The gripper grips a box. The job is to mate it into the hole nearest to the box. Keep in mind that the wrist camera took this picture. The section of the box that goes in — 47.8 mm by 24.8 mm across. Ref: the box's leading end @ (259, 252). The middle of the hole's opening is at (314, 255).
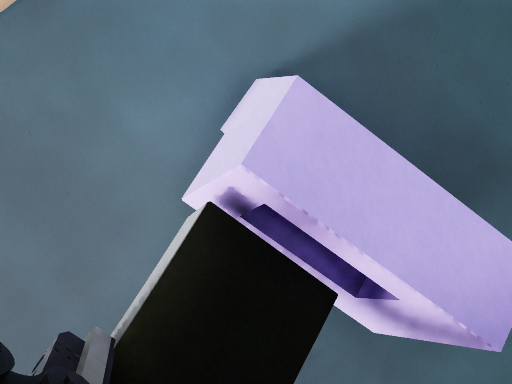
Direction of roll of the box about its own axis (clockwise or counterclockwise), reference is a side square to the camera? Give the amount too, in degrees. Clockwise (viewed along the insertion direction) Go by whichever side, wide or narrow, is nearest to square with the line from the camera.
clockwise, 17 deg
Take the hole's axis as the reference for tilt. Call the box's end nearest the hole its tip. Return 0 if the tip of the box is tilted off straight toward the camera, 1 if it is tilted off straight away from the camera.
1
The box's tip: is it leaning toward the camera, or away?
away
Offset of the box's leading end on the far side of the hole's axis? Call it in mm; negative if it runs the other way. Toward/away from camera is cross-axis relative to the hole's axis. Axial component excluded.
-1.1
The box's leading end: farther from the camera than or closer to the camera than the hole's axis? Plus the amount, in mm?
closer, 1.1 mm
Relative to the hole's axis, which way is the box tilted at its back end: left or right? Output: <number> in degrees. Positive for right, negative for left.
0
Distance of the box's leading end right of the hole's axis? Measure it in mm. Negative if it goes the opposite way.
-14.9
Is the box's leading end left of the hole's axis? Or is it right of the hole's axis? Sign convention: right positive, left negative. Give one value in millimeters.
-14.9
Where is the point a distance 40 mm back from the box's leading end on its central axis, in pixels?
(188, 370)
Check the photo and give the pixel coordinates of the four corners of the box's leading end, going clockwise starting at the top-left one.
(185, 212), (209, 199), (339, 294), (301, 296)
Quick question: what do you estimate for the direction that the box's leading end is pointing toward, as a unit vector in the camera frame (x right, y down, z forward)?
[0.50, -0.79, 0.36]
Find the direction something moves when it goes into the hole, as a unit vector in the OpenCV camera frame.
[0.50, -0.81, 0.30]
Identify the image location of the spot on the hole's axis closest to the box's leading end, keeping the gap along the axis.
(301, 277)
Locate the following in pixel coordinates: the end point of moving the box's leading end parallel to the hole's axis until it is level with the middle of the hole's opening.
(273, 229)
